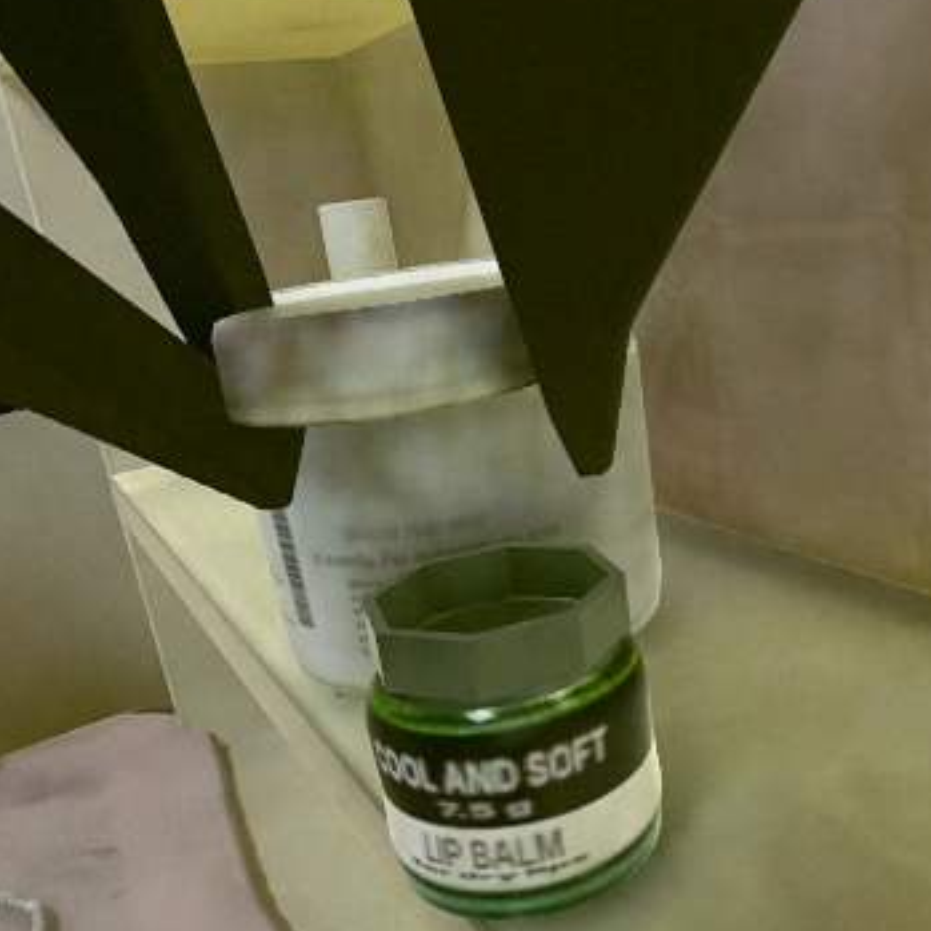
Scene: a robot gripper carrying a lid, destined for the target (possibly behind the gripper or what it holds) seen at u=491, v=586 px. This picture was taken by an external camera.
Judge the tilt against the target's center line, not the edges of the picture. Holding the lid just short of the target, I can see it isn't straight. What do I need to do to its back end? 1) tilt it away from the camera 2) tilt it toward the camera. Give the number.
2
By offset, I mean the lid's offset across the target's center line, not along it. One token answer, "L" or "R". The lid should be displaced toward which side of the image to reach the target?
R
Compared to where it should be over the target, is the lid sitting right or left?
left
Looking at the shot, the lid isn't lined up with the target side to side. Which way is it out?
Left
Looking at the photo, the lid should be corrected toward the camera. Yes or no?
Yes
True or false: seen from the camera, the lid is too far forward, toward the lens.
False
